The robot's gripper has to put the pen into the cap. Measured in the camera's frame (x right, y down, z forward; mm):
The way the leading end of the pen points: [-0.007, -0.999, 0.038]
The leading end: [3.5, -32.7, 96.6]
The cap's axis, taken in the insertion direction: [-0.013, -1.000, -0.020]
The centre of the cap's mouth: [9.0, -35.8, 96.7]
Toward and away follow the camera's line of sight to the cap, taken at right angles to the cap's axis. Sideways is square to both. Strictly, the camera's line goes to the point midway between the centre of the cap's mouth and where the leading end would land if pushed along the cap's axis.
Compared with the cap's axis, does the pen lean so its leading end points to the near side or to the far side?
Far side
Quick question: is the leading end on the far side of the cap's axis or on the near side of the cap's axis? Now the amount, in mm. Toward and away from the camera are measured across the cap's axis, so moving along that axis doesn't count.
Near side, 0.5 mm
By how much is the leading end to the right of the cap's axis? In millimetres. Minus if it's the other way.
-5.4
